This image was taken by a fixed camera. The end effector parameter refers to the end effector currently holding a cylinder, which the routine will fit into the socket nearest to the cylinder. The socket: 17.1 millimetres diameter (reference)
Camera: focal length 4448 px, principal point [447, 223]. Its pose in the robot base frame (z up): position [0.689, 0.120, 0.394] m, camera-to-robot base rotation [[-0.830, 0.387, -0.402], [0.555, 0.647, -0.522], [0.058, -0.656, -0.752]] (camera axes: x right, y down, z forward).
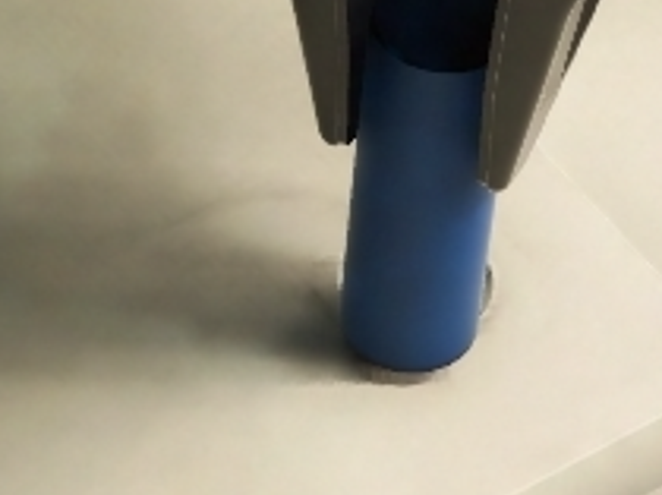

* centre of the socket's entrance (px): [415, 279]
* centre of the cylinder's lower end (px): [408, 322]
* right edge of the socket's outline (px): [492, 285]
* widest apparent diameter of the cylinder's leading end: 140 px
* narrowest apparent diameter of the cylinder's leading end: 106 px
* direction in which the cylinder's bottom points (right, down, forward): [-0.08, 0.66, 0.75]
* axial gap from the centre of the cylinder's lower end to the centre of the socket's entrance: 2 mm
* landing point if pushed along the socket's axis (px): [407, 331]
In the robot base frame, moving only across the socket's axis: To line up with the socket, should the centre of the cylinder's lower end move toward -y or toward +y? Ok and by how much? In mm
6 mm -y
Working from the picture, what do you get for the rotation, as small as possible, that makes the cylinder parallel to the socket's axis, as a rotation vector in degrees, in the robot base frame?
[0, 1, 0]
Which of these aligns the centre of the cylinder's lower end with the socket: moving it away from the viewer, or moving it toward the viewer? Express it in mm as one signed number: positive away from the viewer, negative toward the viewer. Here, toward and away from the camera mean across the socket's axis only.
8
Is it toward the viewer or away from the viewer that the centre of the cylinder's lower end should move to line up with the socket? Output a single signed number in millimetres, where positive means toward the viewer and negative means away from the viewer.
-8
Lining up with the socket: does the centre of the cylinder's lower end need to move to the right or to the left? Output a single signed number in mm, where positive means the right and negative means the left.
0
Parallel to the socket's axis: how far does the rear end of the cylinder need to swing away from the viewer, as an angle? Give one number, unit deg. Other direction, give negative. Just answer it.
-0.4
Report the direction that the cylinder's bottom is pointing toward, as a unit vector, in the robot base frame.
[0.02, -0.01, -1.00]
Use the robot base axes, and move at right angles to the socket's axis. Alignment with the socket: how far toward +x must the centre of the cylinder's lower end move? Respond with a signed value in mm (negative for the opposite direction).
-5
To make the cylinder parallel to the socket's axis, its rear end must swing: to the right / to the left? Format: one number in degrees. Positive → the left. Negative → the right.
1.4
